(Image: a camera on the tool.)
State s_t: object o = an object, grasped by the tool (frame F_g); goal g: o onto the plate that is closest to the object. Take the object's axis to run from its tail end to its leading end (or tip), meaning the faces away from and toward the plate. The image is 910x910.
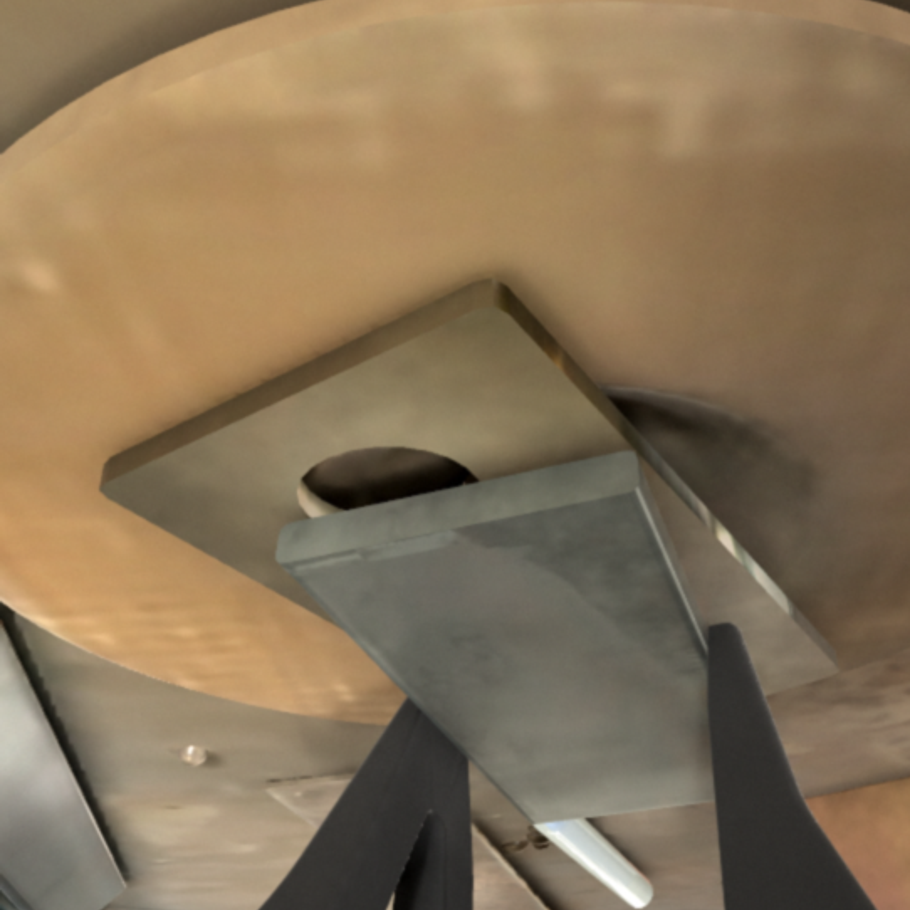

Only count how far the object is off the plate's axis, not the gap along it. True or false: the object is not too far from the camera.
False

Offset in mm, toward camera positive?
-3 mm

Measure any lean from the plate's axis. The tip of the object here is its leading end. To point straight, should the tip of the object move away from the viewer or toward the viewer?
toward

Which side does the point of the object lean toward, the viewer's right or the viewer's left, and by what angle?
The viewer's right, 2°

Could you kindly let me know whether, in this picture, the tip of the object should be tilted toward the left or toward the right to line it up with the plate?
The tip should be tilted toward the left.

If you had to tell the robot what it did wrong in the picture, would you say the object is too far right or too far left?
I'd say it's too far right.

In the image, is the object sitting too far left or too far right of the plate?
Right
